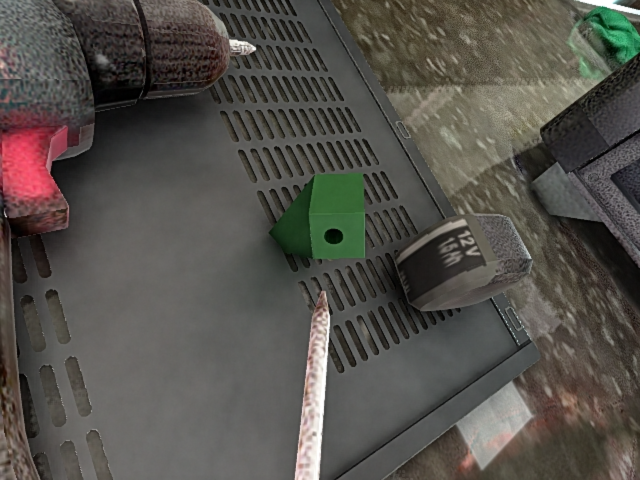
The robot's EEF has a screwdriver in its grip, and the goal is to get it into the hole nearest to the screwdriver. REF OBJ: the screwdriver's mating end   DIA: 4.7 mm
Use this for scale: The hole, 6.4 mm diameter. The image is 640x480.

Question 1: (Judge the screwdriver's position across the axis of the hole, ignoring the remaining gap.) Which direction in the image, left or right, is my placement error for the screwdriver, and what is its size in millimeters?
Left, 2 mm
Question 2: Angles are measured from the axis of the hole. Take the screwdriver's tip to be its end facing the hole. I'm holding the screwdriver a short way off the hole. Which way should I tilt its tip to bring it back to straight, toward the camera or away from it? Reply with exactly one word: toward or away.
away
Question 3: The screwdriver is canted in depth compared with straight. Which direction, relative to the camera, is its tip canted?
Toward the camera
